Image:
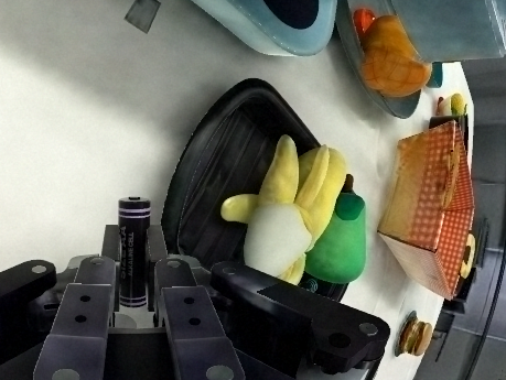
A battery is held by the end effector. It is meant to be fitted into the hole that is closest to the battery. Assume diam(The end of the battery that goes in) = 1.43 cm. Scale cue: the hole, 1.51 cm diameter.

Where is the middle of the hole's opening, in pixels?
(120,323)
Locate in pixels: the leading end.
(132,301)
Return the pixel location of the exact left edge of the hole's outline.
(105,319)
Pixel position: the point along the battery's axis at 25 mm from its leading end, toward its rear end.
(133,252)
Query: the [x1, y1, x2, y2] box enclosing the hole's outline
[105, 313, 136, 333]
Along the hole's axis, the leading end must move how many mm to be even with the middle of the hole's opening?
10.3 mm
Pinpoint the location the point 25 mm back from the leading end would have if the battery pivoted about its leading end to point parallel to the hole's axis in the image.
(144,256)
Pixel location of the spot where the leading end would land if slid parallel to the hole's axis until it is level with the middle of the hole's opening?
(128,318)
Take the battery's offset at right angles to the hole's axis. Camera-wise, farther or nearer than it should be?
Farther
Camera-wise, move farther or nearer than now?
Nearer
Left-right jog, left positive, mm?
2.8 mm
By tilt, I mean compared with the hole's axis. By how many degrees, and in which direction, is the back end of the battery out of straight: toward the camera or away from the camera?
8°, away from the camera
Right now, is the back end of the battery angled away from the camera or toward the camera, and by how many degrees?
Away from the camera, 8 degrees
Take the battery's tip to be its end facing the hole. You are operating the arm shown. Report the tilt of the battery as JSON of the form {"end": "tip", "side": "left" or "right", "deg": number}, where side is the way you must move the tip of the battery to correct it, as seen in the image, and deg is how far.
{"end": "tip", "side": "left", "deg": 12}
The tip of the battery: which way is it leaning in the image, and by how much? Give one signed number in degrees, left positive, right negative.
-12°
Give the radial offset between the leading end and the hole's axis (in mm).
5.9
